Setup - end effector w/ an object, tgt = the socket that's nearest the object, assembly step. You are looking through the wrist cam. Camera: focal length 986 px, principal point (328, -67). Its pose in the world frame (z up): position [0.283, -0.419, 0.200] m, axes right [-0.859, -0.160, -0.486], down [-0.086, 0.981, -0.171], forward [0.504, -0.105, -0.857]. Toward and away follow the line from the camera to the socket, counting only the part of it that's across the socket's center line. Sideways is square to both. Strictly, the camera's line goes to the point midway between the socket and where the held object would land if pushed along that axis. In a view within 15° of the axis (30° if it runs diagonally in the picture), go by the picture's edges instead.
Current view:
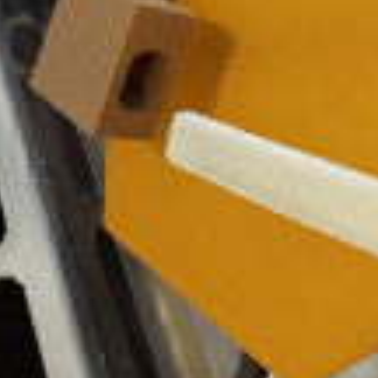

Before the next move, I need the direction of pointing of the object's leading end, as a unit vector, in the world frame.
[0.93, -0.02, -0.36]
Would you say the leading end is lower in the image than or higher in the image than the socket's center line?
Lower
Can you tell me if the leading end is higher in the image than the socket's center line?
No
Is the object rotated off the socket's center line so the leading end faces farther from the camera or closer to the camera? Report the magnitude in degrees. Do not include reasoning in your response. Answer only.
Farther, 11°
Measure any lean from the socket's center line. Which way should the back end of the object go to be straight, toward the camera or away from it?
Away from the camera, by 11°.
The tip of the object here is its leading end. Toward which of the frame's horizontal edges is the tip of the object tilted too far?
Toward the bottom edge
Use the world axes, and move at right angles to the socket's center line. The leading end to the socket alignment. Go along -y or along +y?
-y
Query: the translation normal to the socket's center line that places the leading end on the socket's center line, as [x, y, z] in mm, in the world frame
[-2.2, -6.1, -3.0]
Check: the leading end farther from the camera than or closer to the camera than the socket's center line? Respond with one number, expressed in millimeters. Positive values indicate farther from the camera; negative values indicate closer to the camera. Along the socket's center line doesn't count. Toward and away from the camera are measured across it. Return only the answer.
-0.6
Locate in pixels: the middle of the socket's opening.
(143, 80)
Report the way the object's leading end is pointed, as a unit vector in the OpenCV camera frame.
[-0.63, -0.04, 0.78]
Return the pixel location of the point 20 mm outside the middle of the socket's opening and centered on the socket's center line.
(179, 105)
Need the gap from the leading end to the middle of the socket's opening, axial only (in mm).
27.5 mm
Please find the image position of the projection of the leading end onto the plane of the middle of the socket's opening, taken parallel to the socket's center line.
(128, 99)
